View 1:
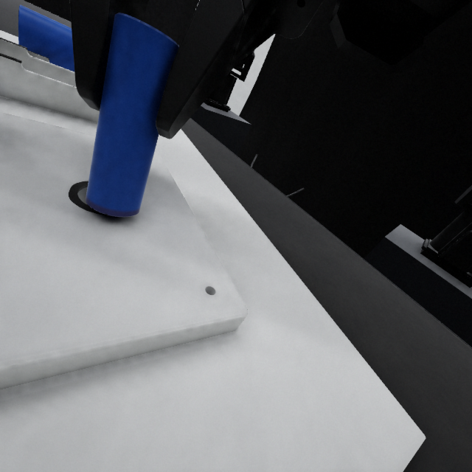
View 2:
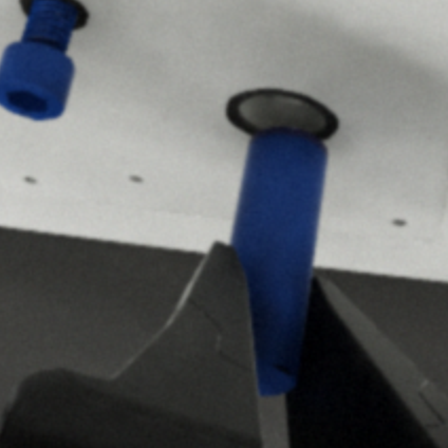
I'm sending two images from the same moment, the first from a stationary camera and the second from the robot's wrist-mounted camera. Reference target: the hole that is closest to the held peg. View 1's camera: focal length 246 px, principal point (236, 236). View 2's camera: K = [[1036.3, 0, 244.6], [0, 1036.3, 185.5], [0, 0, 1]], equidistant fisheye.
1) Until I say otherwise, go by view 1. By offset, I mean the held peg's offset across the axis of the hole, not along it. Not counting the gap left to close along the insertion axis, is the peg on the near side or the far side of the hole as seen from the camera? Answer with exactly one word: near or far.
near
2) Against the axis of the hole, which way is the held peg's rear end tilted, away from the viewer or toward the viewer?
Away
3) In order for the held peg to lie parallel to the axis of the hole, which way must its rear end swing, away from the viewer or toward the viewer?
Toward
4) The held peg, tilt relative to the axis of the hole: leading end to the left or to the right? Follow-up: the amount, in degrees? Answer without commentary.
0°
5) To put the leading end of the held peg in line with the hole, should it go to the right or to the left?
Left
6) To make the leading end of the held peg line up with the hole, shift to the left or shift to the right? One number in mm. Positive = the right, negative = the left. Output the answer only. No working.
-2.7
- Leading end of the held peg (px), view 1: (113, 206)
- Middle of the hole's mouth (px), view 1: (106, 197)
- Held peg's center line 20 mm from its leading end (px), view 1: (125, 146)
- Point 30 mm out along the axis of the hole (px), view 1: (122, 112)
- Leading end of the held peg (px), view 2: (288, 149)
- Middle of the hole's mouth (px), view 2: (281, 117)
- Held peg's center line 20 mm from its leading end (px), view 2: (274, 234)
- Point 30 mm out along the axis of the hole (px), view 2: (255, 262)
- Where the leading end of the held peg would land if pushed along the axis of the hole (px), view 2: (290, 139)
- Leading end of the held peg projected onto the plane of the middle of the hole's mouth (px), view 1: (112, 211)
